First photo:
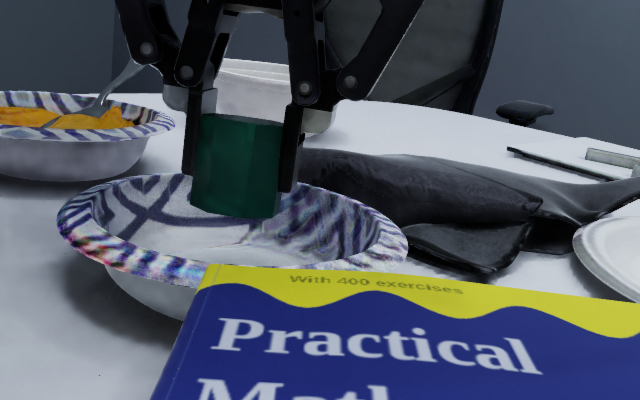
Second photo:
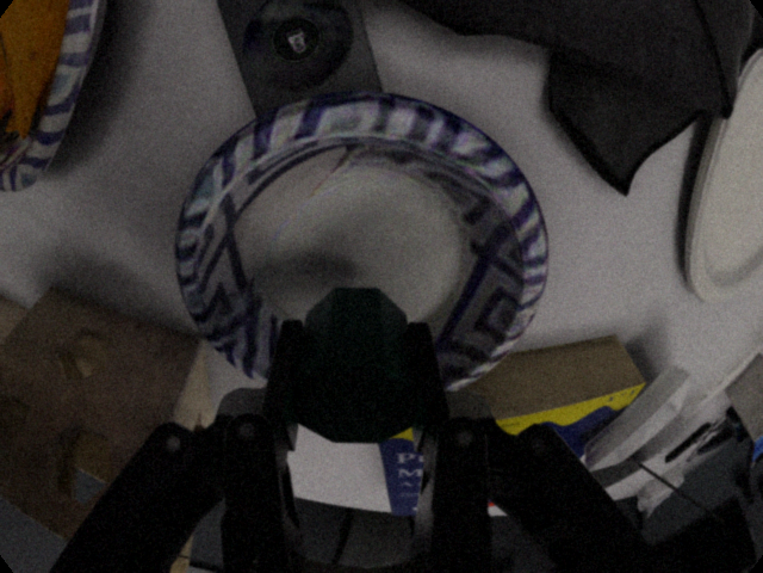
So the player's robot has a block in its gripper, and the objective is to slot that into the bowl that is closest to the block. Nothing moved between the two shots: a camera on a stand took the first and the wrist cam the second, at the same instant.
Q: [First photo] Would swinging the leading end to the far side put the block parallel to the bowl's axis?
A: Yes

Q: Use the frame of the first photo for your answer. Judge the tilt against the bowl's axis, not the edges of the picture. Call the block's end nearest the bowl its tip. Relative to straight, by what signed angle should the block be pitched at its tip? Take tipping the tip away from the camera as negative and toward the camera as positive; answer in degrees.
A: -7°

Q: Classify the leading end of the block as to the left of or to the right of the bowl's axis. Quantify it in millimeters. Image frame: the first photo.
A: 2.4 mm left

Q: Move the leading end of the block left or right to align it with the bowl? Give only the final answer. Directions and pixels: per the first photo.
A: Right

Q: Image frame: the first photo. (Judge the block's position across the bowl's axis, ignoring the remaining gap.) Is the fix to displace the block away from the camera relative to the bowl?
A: Yes

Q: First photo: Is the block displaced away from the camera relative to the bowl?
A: No

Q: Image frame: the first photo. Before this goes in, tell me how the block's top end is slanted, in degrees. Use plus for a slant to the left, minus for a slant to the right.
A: -2°

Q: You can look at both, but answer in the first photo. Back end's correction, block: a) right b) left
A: b
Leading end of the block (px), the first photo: (234, 208)
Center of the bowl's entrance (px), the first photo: (240, 211)
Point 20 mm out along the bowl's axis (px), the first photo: (244, 169)
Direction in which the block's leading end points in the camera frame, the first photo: [-0.15, 0.98, 0.16]
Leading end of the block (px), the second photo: (356, 329)
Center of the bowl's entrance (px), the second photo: (359, 312)
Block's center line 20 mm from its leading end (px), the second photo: (355, 365)
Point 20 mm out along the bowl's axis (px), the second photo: (358, 352)
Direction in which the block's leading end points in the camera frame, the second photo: [-0.05, -0.49, 0.87]
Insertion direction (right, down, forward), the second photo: [-0.04, -0.60, 0.80]
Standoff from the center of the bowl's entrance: 3.0 mm
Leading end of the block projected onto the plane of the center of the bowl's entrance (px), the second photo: (356, 323)
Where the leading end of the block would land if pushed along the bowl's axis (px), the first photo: (234, 215)
